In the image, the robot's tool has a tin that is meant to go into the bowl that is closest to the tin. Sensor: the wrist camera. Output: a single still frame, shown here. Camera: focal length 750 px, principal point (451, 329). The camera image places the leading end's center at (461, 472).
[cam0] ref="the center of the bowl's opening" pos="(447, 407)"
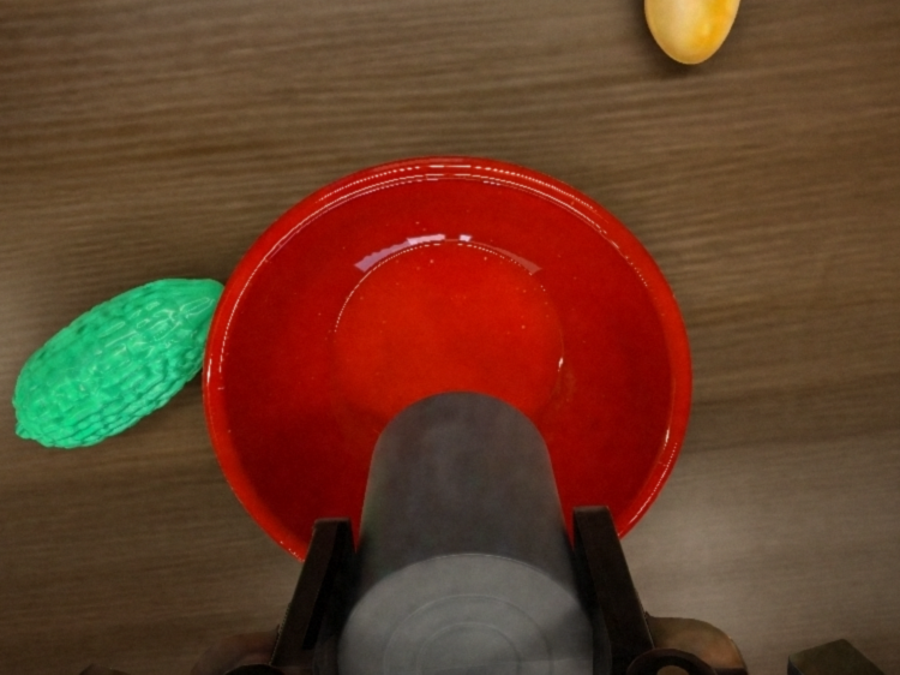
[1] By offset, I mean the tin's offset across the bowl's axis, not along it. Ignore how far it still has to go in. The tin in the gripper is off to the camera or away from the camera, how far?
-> To the camera, 14.7 mm.

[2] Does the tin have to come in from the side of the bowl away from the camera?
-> No

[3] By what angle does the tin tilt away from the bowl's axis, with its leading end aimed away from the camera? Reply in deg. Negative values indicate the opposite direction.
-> -1

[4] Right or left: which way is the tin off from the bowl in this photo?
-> It's off to the right.

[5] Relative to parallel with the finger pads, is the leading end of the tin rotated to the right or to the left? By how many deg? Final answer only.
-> left, 1 deg

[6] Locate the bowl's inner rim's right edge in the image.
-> (675, 402)

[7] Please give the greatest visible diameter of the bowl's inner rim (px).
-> 457 px

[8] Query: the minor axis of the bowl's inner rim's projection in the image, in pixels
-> 416 px

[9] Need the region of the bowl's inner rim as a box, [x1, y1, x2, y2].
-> [219, 177, 676, 595]

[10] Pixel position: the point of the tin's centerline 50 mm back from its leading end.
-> (465, 621)

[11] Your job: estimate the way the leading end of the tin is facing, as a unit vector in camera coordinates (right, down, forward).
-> [0.00, -0.34, 0.94]

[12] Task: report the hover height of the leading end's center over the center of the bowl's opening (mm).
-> 67.7 mm

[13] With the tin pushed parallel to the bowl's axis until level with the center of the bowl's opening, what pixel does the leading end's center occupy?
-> (457, 365)
